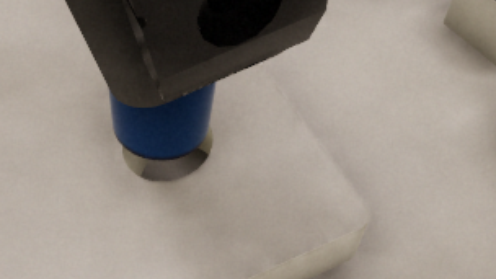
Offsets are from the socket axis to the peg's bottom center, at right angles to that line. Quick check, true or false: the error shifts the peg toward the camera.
True
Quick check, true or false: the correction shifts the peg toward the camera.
False
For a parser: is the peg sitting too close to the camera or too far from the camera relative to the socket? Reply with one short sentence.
It is too close to the camera.
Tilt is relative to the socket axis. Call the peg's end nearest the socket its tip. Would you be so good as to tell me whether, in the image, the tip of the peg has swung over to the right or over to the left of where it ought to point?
It has swung 13° over to the left.
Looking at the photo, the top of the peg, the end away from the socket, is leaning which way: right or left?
right
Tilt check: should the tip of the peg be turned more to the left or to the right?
right
